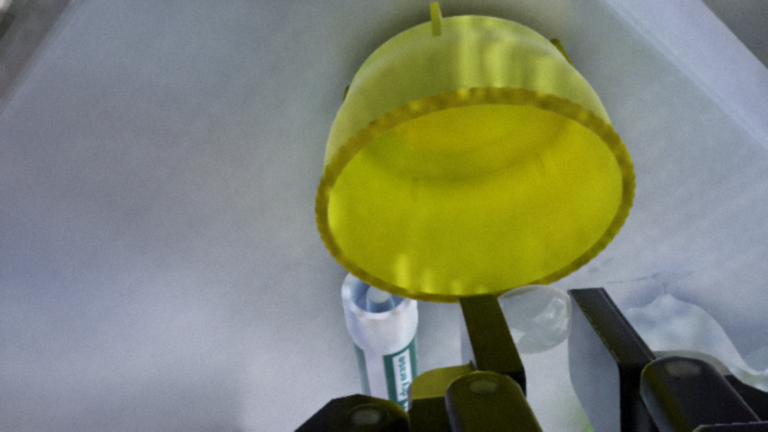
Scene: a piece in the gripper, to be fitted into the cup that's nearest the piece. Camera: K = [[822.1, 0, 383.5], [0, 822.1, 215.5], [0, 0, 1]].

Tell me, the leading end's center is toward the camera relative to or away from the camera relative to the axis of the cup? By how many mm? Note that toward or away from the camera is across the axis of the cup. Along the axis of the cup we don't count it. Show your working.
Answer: Leading end at [528, 309], cup at [474, 214]
Gap along the axis ≈ 3.1 mm
Pushed straight in, it lands at [526, 296]
Its miss has a component of 88.6 px away from the camera
Scale that way ≈ 3.01 px/mm
Offset = 88.6 / 3.01 = 29.4 mm
Final answer: 29.4 mm away

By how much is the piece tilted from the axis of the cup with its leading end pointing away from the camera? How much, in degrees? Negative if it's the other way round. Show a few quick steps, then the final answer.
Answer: Leading end at [528, 309]
10 mm back along its center line: [537, 349]
If it were straight, that would be at [535, 351]
The difference has a component of 1.6 px toward the camera
At about 2.54 px/mm, that's 1.6 / 2.54 = 0.6 mm
Its rear end leans asin(0.6 / 10) = 3° that way, so its leading end points away from the camera
Final answer: 3

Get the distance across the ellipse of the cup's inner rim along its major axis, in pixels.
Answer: 296

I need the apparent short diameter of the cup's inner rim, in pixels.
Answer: 189

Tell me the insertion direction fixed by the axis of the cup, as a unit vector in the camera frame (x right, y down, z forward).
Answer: [-0.04, -0.76, 0.65]

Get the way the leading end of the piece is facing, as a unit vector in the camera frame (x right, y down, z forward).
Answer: [-0.06, -0.72, 0.70]
